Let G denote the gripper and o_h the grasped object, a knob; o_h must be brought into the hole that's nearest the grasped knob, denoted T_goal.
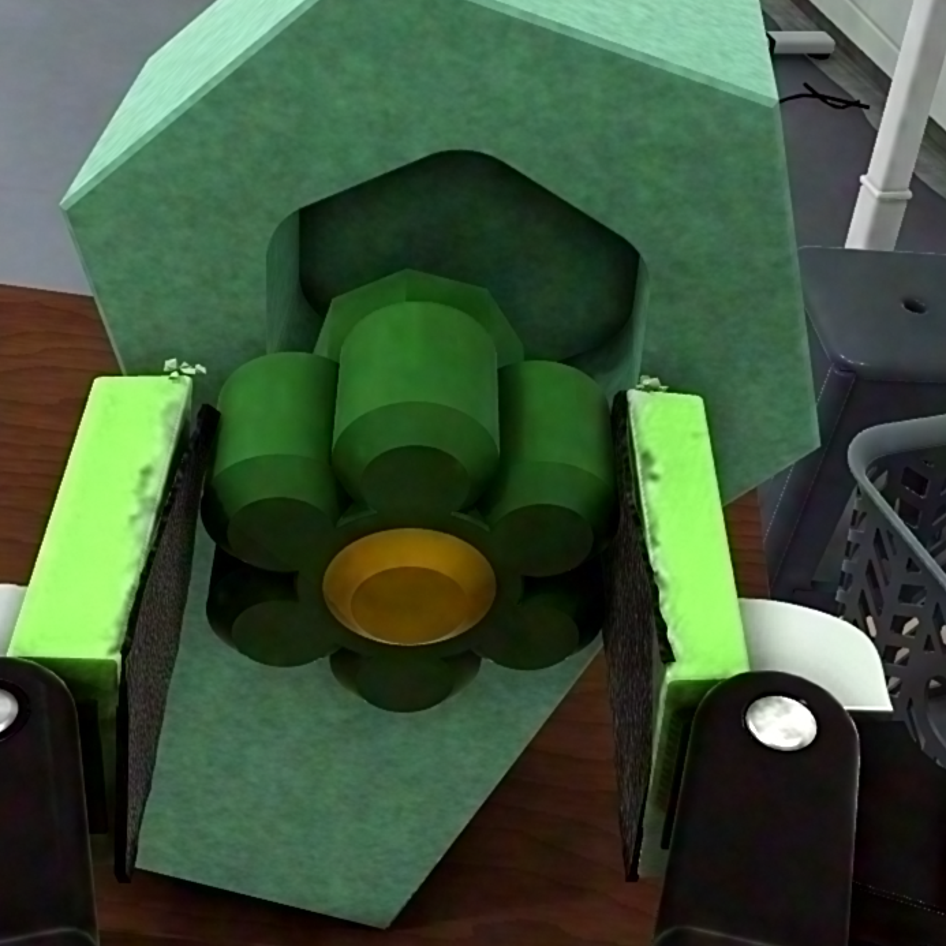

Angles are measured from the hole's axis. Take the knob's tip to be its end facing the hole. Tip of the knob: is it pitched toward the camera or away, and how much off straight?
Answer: Toward, 6.0°

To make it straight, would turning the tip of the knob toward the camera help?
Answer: No

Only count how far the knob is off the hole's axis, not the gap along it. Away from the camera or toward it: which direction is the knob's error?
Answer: Away from the camera.

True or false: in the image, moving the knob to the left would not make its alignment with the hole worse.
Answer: False

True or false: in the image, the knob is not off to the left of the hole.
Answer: False

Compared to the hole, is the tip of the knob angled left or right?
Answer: Left.

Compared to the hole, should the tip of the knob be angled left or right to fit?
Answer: Right.
